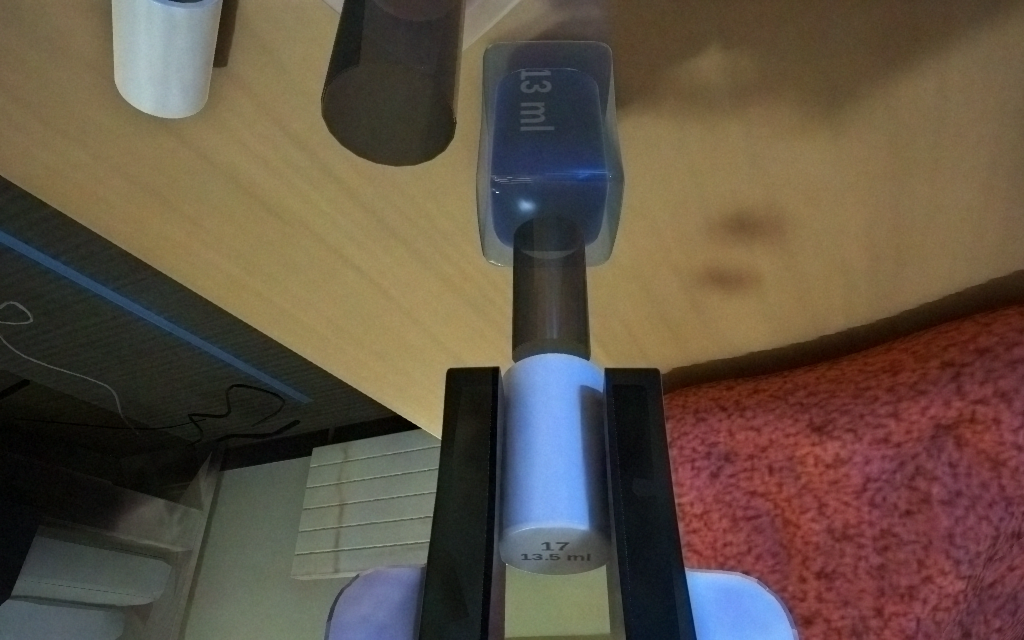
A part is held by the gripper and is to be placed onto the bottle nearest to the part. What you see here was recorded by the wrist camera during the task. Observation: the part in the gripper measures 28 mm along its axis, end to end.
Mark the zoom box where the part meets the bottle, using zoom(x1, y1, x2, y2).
zoom(400, 310, 730, 640)
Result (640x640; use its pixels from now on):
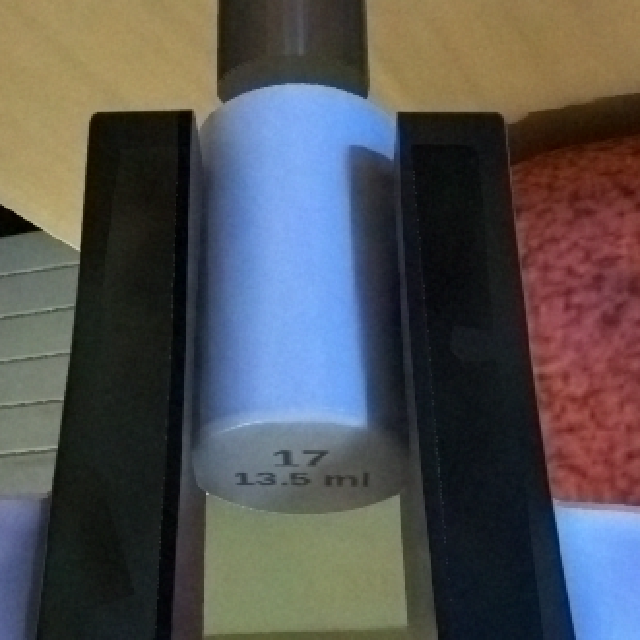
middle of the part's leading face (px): (297, 149)
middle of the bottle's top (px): (293, 91)
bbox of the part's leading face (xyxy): [194, 82, 400, 208]
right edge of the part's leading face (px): (401, 148)
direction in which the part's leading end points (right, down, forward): [0.03, -0.73, 0.69]
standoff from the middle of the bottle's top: 5.6 mm
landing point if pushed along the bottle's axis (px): (296, 90)

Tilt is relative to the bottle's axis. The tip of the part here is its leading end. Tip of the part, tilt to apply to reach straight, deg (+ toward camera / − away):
13°

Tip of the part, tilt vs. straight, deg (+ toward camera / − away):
-13°

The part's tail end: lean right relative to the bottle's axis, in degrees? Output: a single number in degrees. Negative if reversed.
-1
